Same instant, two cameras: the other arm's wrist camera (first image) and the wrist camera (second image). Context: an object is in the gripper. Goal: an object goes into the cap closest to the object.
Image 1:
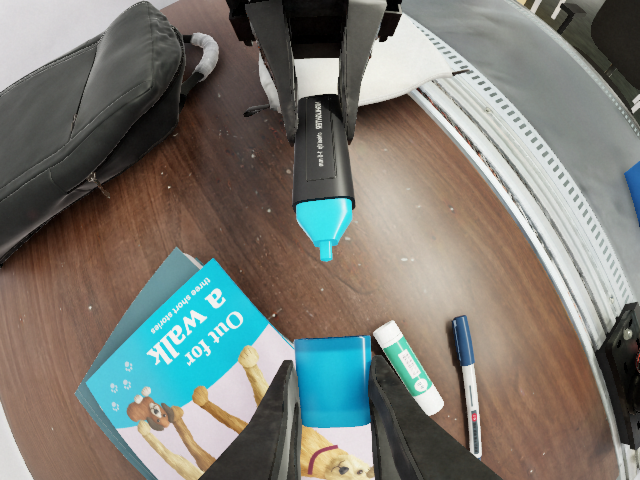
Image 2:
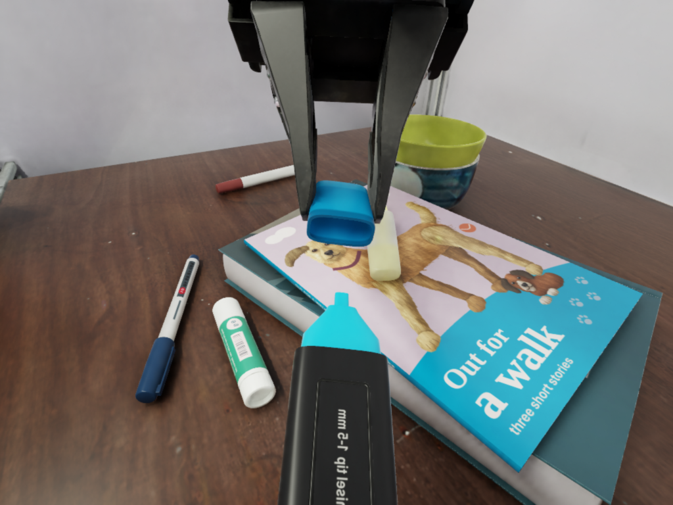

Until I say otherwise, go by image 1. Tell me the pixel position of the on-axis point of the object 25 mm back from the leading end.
(324, 207)
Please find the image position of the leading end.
(326, 261)
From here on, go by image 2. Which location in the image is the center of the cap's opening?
(340, 231)
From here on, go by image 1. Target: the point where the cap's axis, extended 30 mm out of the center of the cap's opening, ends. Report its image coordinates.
(327, 256)
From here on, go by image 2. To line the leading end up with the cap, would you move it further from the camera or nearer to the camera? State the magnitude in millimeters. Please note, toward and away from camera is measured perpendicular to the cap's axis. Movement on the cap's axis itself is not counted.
5.8 mm nearer
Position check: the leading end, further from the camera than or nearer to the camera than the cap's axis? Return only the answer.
further
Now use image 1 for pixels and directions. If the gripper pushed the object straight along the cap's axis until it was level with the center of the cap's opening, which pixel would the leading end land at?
(330, 337)
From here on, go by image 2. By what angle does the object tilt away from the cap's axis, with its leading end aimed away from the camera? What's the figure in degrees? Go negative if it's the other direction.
-8
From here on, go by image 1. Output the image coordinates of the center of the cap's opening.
(332, 337)
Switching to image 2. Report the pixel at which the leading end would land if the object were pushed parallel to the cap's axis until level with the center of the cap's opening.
(341, 243)
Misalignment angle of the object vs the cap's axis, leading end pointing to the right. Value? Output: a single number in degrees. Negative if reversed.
1
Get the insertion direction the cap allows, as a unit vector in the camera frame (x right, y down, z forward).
[0.01, -0.60, 0.80]
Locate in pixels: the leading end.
(341, 292)
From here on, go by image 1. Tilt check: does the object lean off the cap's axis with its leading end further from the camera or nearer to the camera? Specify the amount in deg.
8° nearer
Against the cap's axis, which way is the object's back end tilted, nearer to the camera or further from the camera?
further
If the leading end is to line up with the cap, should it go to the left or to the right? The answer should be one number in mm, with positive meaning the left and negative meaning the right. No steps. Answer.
-0.6
